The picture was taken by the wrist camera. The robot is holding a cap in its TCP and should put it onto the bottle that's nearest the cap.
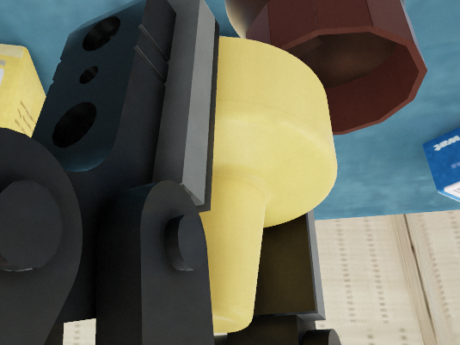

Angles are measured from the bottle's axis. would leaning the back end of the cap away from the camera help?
yes
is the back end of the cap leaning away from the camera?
no
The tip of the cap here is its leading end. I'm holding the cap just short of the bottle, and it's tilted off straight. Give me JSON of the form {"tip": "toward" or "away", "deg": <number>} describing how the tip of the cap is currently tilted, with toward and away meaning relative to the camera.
{"tip": "away", "deg": 3}
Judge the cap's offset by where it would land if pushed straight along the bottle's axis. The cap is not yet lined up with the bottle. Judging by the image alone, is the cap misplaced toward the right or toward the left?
Toward the left
